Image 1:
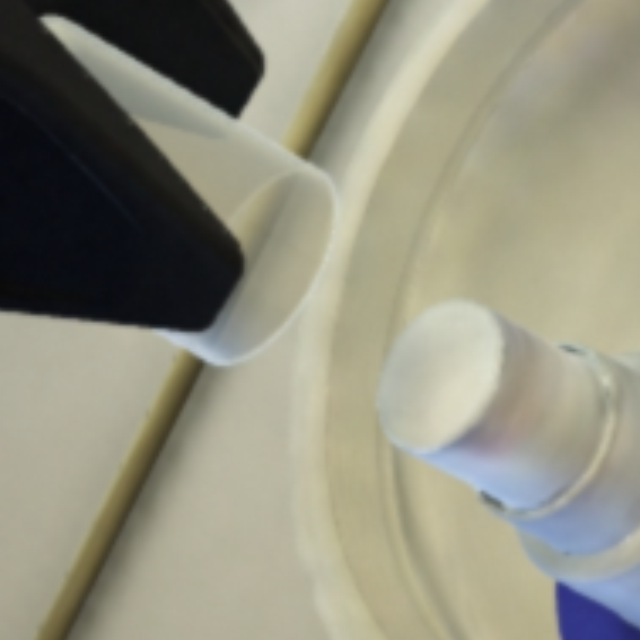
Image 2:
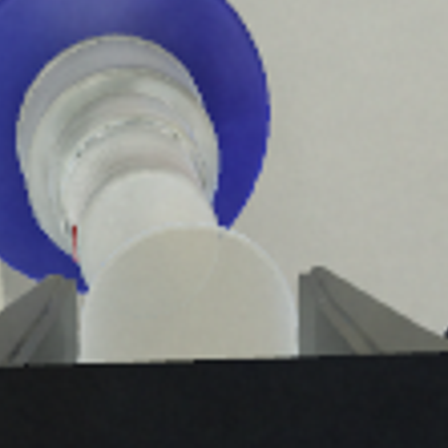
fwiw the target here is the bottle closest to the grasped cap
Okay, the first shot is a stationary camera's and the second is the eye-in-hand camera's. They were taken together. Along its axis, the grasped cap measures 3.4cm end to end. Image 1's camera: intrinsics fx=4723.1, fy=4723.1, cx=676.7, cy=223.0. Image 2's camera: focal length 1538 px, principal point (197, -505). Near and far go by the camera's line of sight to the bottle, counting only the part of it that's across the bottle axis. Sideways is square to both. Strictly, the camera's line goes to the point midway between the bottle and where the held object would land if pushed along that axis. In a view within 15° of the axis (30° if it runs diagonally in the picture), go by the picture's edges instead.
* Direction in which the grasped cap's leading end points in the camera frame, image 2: [-0.02, -0.02, 1.00]
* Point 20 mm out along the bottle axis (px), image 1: (308, 303)
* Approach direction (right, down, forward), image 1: [0.61, 0.37, 0.70]
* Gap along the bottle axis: 29 mm
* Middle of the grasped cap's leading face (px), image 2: (188, 328)
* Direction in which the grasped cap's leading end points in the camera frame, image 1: [0.71, 0.45, 0.55]
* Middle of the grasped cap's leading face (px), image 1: (264, 265)
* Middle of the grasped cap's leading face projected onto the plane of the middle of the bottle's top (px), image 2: (151, 227)
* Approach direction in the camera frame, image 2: [-0.16, 0.11, 0.98]
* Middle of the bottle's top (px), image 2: (149, 245)
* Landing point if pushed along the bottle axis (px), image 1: (451, 367)
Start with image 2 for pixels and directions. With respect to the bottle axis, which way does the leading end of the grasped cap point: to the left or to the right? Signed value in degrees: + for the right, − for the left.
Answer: 10
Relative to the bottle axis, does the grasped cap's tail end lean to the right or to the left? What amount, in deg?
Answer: Left, 10 degrees
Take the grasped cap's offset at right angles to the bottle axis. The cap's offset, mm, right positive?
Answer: 1 mm
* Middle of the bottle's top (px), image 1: (435, 372)
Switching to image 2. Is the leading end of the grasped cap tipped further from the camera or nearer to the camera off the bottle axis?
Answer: Nearer
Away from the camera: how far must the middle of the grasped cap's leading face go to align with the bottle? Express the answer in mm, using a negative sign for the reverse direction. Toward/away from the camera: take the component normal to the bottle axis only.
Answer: 2
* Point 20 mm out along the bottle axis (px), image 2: (174, 314)
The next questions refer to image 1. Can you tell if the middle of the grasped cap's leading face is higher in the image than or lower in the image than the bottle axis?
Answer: Higher
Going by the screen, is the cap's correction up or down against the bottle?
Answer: The correction is down on the screen.
